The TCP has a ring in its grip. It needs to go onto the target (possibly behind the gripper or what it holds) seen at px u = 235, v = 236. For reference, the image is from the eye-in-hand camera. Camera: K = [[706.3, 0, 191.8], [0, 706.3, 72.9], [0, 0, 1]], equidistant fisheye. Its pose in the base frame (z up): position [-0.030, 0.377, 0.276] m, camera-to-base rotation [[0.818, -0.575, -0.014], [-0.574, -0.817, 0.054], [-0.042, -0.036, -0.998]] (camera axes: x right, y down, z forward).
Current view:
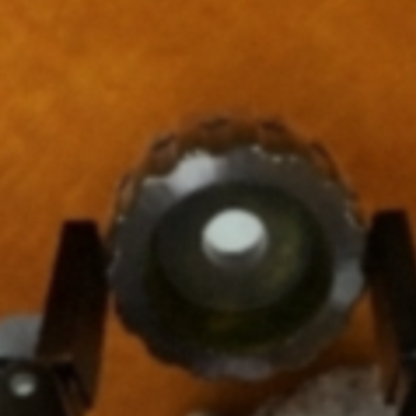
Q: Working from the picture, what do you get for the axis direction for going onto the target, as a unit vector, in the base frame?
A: [0.00, 0.00, -1.00]
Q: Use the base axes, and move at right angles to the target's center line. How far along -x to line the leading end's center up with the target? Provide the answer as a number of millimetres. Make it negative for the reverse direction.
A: 2
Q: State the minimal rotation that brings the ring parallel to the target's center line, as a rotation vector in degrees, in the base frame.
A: [-9, 5, 0]
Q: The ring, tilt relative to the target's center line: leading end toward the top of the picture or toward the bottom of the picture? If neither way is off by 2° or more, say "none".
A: Up
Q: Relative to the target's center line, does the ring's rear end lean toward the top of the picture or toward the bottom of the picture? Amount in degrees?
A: 10.0° down
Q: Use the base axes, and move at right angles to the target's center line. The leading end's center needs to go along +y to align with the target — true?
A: No
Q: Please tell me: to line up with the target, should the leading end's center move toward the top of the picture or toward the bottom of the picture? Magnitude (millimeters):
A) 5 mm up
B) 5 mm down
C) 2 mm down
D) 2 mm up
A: B
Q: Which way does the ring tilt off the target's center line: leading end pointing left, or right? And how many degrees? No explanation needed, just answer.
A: 1.5° left
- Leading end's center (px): (232, 223)
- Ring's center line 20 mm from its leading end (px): (236, 252)
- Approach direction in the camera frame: [0.04, 0.04, 1.00]
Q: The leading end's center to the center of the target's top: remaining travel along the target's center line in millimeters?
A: Hard to tell when looking along the axis: about 0 to 12 mm. A side view would help.
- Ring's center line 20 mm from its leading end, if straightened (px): (234, 238)
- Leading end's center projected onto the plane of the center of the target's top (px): (232, 218)
